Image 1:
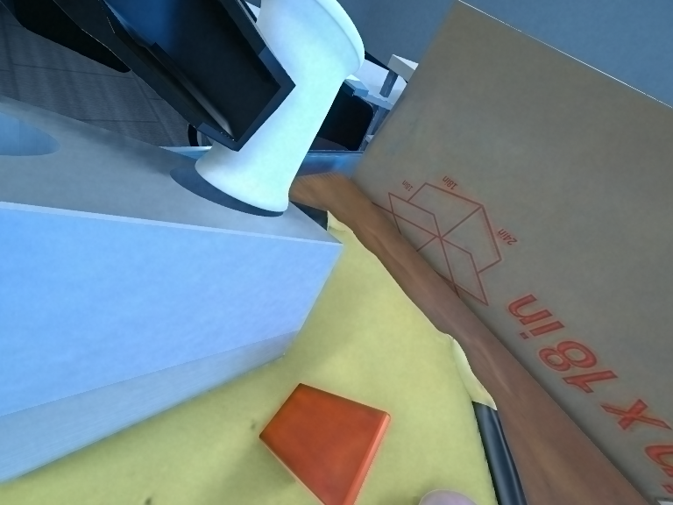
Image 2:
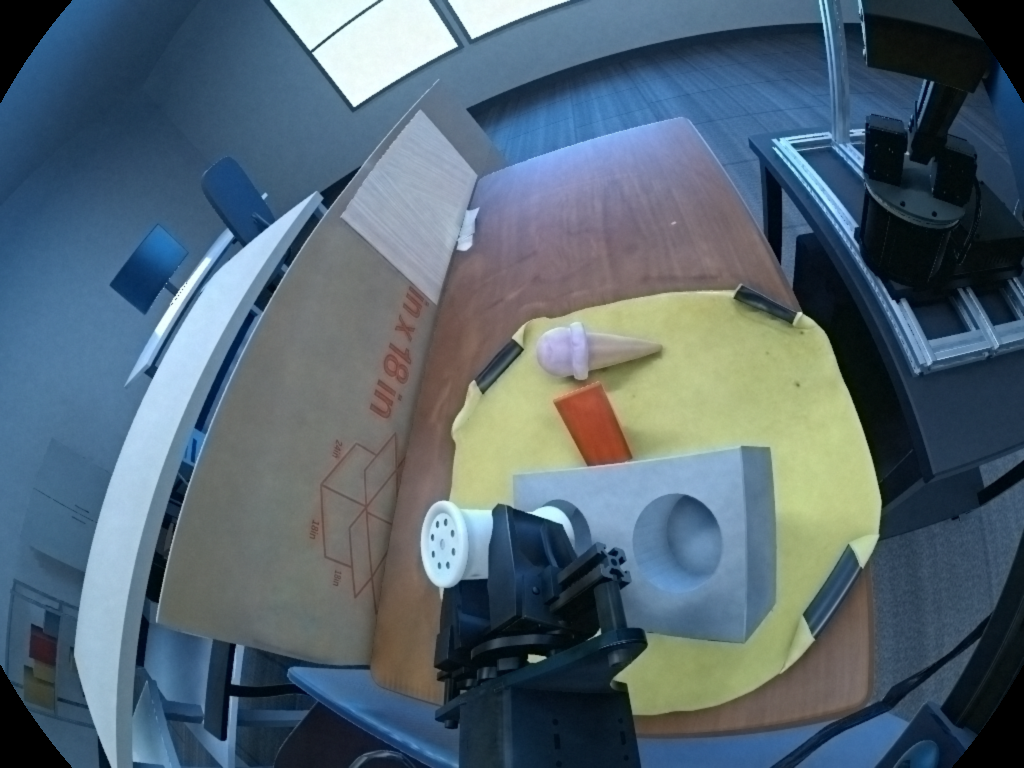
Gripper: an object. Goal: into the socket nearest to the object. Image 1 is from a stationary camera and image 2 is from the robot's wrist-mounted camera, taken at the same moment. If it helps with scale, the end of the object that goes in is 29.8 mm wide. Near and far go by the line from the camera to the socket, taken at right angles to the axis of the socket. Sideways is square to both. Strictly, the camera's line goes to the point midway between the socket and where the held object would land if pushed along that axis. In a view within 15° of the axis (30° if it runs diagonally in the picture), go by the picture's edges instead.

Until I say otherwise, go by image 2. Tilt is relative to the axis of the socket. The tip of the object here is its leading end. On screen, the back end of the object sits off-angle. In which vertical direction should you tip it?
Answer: Down
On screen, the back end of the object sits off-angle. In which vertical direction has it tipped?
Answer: Up
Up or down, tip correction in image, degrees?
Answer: Up 5°
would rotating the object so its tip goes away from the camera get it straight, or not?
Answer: yes
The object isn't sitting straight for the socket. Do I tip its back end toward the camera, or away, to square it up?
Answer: Toward
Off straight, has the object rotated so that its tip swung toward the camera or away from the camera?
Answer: Toward the camera
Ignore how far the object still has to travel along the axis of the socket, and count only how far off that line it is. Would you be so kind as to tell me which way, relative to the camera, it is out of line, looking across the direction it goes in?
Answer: Away from the camera
